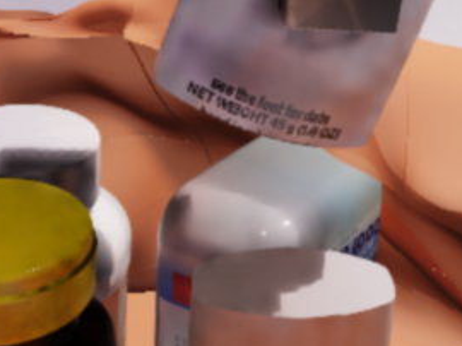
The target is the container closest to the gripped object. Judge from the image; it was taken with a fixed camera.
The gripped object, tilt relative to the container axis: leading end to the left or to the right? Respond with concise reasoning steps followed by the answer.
Leading end at [262, 98]
10 mm back along its center line: [279, 58]
If it were straight, that would be at [265, 53]
The difference has a component of 14.5 px to the right
At about 4.95 px/mm, that's 14.5 / 4.95 = 2.9 mm
Its back end leans asin(2.9 / 10) = 17° that way, so its leading end points to the left
Answer: Left
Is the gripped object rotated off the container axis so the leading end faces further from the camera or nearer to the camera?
Further
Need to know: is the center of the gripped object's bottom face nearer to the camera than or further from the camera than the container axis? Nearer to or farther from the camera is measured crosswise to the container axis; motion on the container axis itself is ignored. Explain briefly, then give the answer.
Leading end at [262, 98], container at [293, 280]
Gap along the axis ≈ 30.6 mm
Pushed straight on, it lands at [253, 228]
Its miss has a component of 48.7 px further from the camera
Scale that way ≈ 2.62 px/mm
Offset = 48.7 / 2.62 = 18.6 mm
Answer: Further
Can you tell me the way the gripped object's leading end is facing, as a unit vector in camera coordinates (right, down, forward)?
[-0.37, 0.84, 0.39]
